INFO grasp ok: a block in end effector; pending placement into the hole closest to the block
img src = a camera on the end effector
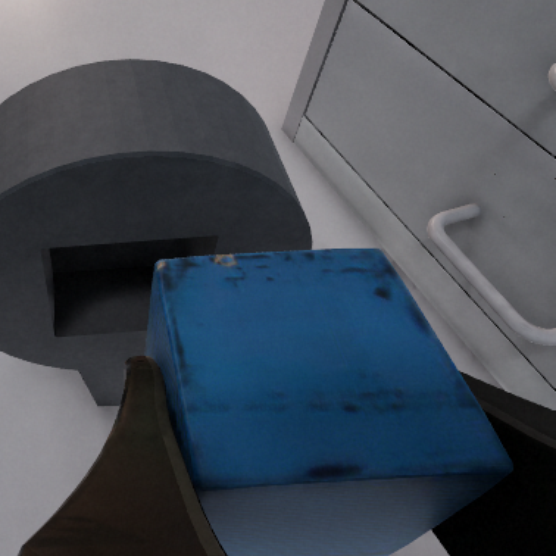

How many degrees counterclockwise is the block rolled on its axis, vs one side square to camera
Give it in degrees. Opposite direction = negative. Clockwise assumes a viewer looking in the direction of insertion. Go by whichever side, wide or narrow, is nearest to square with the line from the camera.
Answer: -21
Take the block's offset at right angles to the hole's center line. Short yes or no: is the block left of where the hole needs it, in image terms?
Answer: No
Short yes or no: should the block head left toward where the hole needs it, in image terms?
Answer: Yes
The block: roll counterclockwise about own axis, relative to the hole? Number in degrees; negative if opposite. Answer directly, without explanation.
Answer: -1
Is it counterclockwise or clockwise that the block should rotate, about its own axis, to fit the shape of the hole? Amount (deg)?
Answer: counterclockwise, 1 degree
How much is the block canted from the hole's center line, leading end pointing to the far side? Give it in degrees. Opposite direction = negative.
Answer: +6
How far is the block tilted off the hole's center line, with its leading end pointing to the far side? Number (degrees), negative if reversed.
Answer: +6
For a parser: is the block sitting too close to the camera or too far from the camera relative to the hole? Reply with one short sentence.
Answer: It is too close to the camera.
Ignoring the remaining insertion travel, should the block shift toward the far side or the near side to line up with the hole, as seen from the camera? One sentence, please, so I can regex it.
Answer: It should shift toward the far side.
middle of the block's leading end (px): [245, 319]
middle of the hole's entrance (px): [127, 292]
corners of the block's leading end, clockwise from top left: [153, 256], [382, 244], [314, 367], [141, 377]
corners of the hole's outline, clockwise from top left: [40, 248], [219, 235], [195, 326], [55, 337]
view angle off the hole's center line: 56 degrees
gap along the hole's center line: 29.6 mm
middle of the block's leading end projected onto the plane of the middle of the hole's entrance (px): [219, 232]
